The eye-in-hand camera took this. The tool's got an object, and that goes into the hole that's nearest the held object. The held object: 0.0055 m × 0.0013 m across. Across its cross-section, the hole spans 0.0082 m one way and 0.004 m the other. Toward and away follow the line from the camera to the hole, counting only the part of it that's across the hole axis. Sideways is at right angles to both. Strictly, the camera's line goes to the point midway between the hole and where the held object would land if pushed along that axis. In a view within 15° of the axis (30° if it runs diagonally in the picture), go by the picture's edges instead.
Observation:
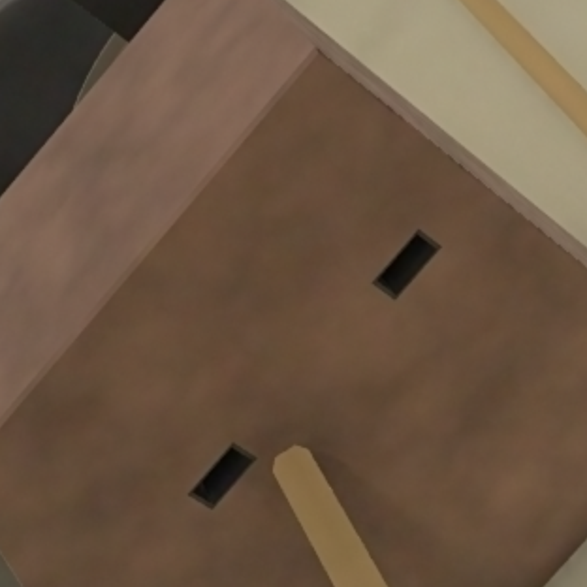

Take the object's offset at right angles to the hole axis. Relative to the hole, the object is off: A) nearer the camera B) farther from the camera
A

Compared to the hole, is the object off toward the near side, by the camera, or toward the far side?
Toward the near side, 1.7 mm.

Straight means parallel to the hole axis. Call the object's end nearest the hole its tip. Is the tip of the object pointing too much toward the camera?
Yes

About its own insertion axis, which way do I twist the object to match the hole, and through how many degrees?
Counterclockwise, through 20 degrees.

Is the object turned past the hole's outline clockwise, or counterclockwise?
clockwise

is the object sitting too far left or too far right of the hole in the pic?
too far right
